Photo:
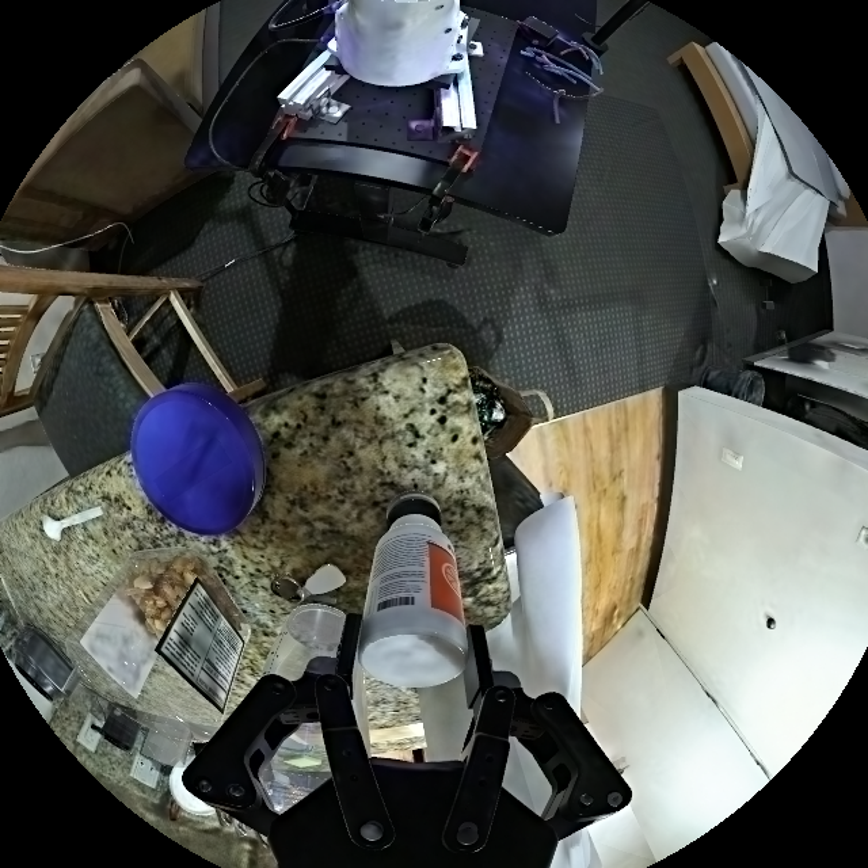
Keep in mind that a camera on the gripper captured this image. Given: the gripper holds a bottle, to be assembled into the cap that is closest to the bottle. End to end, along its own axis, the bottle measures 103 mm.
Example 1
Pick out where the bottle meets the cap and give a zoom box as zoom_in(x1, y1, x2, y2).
zoom_in(310, 450, 560, 700)
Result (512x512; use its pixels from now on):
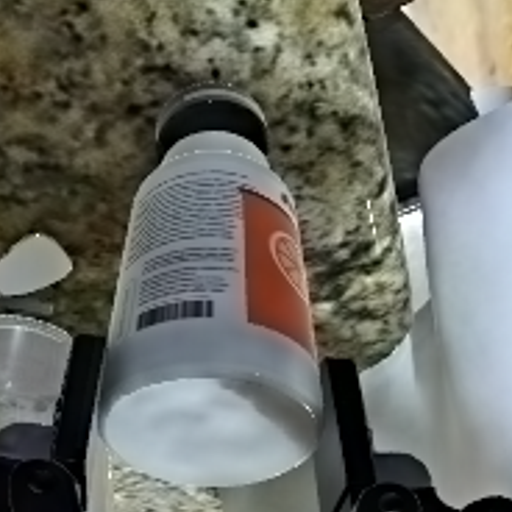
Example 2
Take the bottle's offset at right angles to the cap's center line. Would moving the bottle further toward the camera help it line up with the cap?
Yes
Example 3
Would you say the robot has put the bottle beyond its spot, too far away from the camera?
Yes
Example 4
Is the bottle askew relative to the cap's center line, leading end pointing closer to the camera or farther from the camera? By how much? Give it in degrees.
farther, 1°
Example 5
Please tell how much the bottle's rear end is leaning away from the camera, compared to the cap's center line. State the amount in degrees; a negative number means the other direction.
-1
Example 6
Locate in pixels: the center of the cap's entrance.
(213, 149)
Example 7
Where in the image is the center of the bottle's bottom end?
(215, 177)
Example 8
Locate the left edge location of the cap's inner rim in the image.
(160, 156)
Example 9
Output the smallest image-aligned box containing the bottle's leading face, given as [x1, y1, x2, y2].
[160, 131, 269, 219]
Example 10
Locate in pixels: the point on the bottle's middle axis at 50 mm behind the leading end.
(212, 279)
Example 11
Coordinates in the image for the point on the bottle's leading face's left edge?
(161, 181)
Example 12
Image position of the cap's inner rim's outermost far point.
(220, 190)
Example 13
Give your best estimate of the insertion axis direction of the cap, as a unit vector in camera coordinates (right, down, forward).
[-0.14, -0.31, 0.94]
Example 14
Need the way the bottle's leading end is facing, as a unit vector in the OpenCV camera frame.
[-0.03, -0.30, 0.95]
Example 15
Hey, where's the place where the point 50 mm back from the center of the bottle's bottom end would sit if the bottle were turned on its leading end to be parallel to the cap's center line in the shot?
(231, 280)
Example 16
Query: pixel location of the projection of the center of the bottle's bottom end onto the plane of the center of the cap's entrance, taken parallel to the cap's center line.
(211, 156)
